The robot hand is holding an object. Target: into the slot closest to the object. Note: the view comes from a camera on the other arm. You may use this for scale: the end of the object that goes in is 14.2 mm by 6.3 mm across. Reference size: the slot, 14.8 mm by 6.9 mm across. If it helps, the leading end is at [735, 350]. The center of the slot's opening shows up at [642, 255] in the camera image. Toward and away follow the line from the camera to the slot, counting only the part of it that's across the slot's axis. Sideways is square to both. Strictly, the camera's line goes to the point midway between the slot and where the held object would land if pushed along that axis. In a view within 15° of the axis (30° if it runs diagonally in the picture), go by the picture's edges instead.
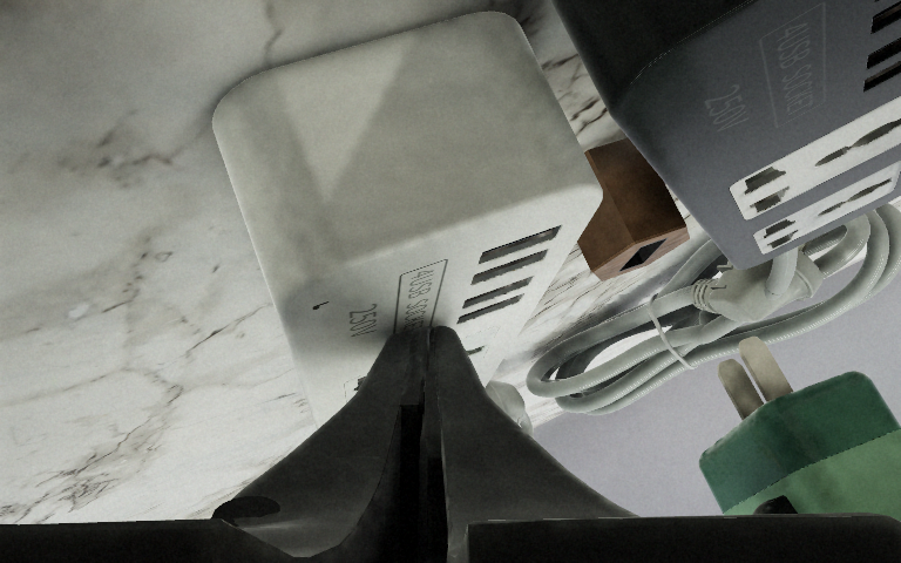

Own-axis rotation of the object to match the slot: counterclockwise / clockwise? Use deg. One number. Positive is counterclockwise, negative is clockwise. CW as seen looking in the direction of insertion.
-0.8
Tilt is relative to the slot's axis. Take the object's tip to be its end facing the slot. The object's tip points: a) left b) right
a
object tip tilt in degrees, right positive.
-1.9
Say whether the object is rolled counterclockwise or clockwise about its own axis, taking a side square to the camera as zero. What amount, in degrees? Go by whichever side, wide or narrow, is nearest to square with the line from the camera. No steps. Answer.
31.1° clockwise
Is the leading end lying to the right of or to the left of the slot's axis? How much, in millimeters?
8.8 mm right
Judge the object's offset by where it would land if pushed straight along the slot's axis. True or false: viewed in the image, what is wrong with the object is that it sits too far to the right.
True
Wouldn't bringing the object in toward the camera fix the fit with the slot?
Yes
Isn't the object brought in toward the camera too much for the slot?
No
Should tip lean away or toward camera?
toward
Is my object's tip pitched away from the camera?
Yes.
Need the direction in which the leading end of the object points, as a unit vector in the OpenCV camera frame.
[-0.35, -0.84, 0.41]
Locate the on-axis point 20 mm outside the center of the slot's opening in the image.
[681, 332]
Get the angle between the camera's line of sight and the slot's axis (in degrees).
77.7
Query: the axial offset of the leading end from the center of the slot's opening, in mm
28.1
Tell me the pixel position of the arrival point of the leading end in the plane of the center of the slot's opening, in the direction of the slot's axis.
[678, 242]
